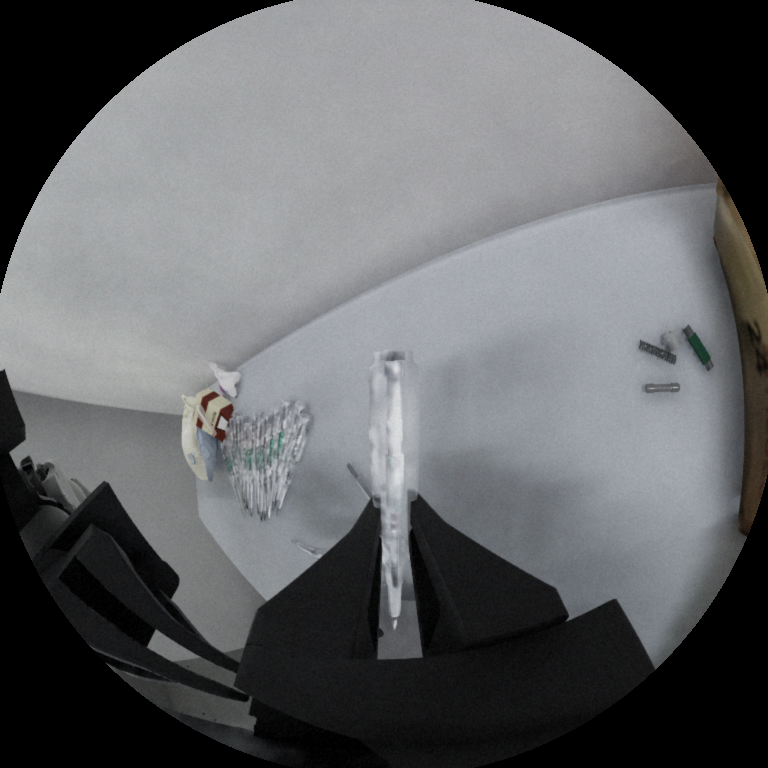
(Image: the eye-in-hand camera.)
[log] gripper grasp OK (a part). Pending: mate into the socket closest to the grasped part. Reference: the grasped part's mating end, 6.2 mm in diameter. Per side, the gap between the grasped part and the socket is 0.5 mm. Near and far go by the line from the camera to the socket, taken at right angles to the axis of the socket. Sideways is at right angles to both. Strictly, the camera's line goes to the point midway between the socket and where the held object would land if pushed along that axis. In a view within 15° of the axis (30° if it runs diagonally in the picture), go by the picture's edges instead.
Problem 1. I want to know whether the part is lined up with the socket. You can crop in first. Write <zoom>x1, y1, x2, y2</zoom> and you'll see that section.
<zoom>340, 600, 440, 700</zoom>
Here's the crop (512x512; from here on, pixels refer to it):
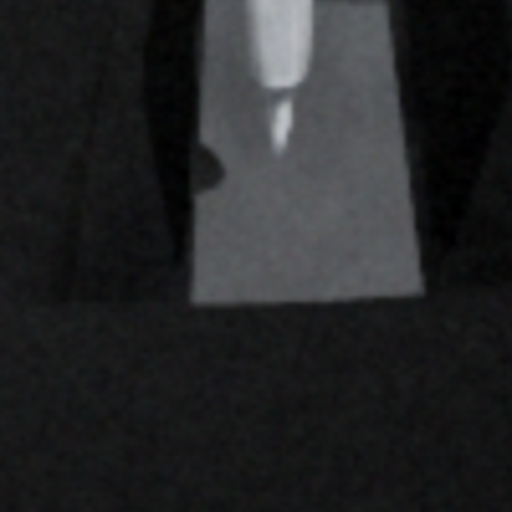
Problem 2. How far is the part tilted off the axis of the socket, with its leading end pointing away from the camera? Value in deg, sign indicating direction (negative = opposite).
+10
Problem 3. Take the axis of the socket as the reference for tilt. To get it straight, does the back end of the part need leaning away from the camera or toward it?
Away from the camera
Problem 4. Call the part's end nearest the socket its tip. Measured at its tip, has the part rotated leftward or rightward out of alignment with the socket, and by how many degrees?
Rightward, 17°
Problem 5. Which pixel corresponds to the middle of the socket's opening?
(192, 167)
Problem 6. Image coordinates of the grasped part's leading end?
(278, 142)
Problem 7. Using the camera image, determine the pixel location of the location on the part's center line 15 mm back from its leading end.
(278, 74)
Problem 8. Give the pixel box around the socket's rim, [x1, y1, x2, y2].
[161, 142, 224, 192]
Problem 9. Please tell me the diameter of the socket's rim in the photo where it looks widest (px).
65 px
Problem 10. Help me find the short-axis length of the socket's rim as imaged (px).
48 px
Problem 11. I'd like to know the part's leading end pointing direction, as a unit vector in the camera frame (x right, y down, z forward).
[0.02, 0.99, 0.14]
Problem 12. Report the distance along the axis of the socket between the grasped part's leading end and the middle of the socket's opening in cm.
1.0 cm
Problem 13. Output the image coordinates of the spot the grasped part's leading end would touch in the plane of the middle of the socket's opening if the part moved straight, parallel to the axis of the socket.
(248, 179)
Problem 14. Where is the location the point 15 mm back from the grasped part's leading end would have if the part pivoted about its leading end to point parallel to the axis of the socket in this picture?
(329, 76)
